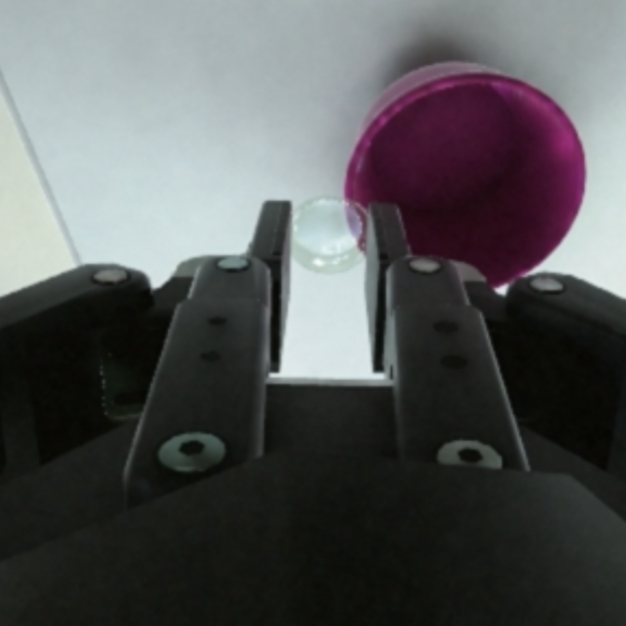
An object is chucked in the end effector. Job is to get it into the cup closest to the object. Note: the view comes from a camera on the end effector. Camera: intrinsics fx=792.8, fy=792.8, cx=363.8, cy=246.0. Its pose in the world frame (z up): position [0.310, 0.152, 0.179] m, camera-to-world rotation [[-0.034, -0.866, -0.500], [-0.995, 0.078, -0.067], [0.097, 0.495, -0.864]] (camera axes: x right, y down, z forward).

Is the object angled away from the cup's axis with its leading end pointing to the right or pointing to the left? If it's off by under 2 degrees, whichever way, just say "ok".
right
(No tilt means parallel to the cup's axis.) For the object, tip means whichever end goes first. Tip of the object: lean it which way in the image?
Left
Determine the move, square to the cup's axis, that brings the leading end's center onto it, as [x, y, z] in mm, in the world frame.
[-2.2, -33.5, 0.0]
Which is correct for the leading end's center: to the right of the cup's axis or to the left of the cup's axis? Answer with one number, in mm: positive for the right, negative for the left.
-32.0
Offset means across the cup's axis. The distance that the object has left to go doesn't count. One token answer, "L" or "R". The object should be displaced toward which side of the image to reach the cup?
R
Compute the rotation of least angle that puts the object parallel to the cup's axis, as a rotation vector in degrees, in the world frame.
[4, 6, 0]
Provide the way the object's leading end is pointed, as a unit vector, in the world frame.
[0.10, -0.07, -0.99]
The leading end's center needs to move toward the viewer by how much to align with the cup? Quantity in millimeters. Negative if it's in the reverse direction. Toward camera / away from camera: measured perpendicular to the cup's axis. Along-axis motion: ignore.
-10.3
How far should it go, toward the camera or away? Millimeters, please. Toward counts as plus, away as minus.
-10.3 mm
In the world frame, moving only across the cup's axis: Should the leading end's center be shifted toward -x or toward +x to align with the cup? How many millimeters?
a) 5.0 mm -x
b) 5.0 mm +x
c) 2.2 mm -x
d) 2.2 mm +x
c
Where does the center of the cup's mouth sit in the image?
(466, 194)
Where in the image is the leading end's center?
(328, 228)
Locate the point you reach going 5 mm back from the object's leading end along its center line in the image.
(328, 241)
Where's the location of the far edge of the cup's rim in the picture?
(489, 285)
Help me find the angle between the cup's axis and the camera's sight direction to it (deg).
29 degrees
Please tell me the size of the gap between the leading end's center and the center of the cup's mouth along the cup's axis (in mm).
15.5 mm
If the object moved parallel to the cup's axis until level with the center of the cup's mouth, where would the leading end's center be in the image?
(325, 196)
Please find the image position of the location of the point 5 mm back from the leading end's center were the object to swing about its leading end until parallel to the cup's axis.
(330, 239)
